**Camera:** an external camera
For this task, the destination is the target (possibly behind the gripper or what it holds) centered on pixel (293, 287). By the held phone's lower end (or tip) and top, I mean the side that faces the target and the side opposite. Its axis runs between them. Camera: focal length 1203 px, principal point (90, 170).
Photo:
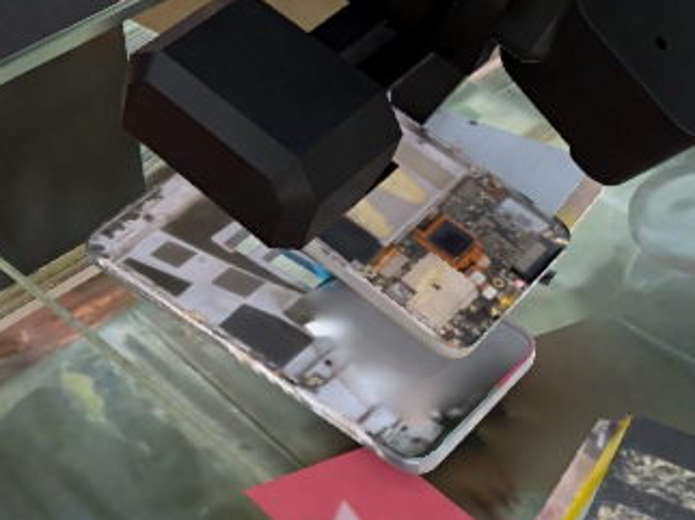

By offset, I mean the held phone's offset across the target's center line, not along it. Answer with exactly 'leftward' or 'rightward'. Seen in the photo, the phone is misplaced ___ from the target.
rightward

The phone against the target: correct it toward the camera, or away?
toward the camera

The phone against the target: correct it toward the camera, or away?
toward the camera

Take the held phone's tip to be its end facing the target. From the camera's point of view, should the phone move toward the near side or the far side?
Toward the near side.

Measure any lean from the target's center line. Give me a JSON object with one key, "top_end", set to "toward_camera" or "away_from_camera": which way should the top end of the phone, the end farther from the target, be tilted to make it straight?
{"top_end": "away_from_camera"}

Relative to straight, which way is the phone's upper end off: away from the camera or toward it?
Its upper end is off toward the camera.

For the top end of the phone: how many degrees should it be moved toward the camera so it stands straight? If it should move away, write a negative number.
-9°

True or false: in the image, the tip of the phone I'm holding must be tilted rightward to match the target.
True

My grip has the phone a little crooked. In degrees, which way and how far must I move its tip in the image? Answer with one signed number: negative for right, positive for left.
-13°

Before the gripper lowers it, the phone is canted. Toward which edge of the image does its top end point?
Right

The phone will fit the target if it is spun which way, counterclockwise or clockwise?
clockwise
